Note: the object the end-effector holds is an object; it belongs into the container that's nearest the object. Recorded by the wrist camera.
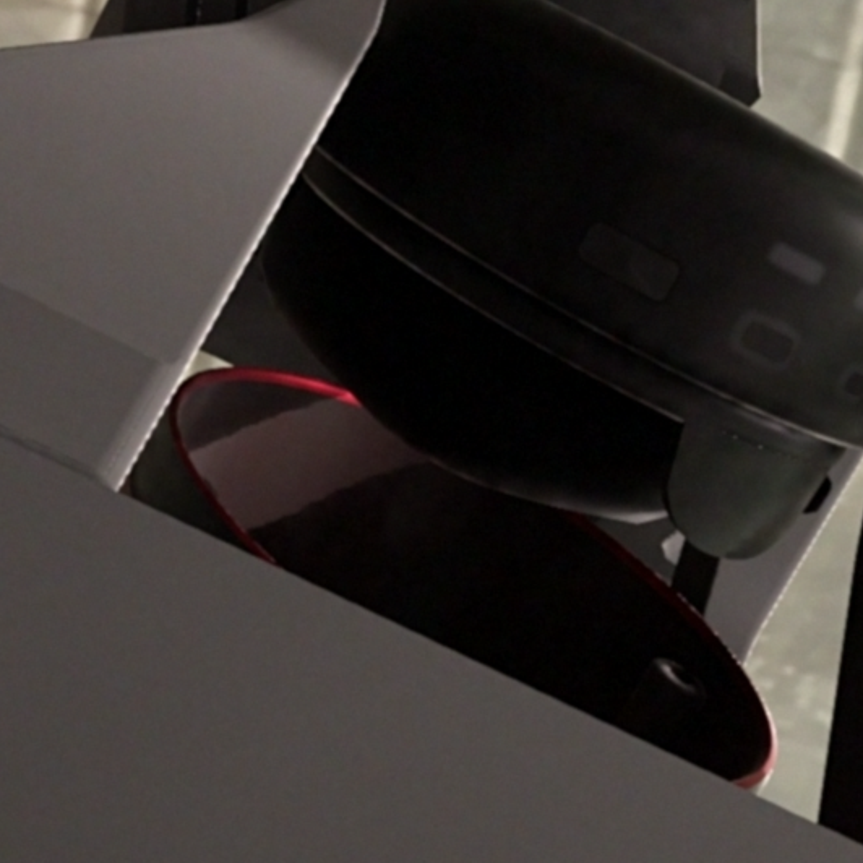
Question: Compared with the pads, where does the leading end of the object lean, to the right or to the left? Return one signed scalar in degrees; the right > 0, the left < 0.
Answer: 0
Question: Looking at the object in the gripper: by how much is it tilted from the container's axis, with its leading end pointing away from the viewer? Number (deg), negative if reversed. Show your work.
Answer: If it were straight, the object would be seen about 75° from end-on
It's seen about 75° from end-on
Its back end leans 75 - 75 = 0°
So: 0
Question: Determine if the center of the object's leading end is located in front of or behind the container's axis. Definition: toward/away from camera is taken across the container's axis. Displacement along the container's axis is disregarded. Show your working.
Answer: Leading end at (444, 425), container at (475, 547)
Gap along the axis ≈ 6.4 mm
Pushed straight in, it lands at (414, 478)
Its miss has a component of 26.7 px away from the viewer
Scale that way ≈ 3.1 px/mm
Offset = 26.7 / 3.1 = 8.6 mm
So: Behind
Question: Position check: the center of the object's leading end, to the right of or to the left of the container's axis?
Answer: Left
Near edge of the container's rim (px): (419, 673)
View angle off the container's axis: 72 deg
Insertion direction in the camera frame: [-0.49, 0.87, 0.07]
